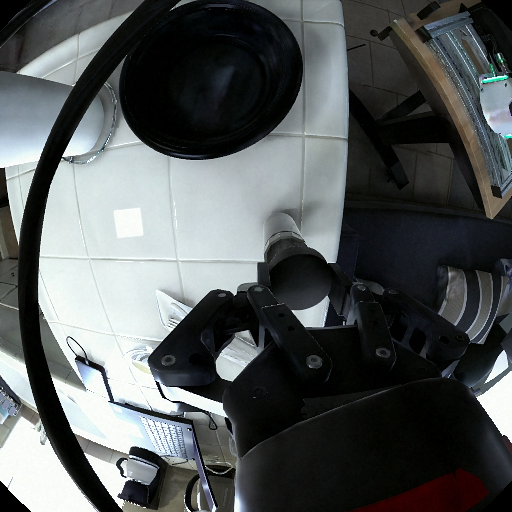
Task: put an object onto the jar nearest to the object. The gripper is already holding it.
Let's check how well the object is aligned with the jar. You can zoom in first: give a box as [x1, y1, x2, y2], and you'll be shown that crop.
[230, 210, 340, 320]
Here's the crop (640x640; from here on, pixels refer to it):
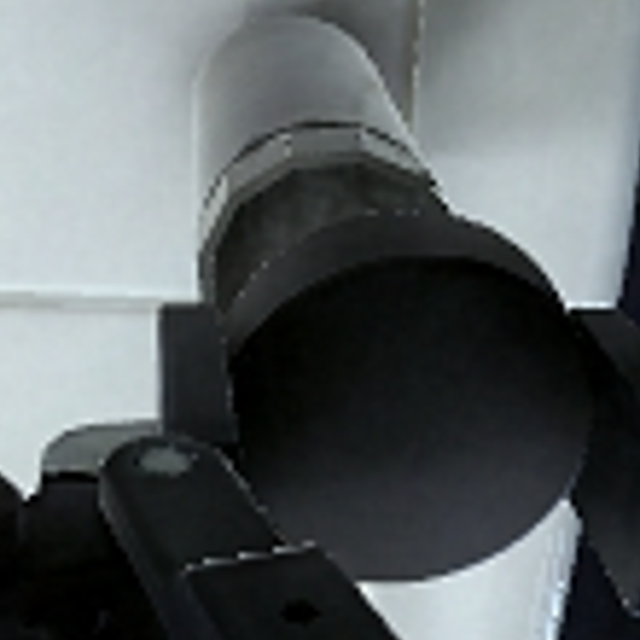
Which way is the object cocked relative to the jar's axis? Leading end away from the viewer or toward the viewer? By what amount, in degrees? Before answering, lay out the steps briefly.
Leading end at [392, 377]
10 mm back along its center line: [405, 423]
If it were straight, that would be at [405, 418]
The difference has a component of 5.2 px away from the viewer
At about 7.39 px/mm, that's 5.2 / 7.39 = 0.7 mm
Its back end leans asin(0.7 / 10) = 4° that way, so its leading end points toward the viewer
Answer: 4° toward
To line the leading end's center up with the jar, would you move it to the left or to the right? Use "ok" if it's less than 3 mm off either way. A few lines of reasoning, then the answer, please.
Leading end at [392, 377], jar at [333, 279]
Gap along the axis ≈ 33.1 mm
Pushed straight on, it lands at [359, 270]
Its miss has a component of 28.1 px to the right
Scale that way ≈ 6.94 px/mm
Offset = 28.1 / 6.94 = 4.0 mm
Answer: left
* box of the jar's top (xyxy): [197, 149, 465, 398]
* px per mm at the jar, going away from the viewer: 6.3
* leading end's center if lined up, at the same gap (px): [361, 388]
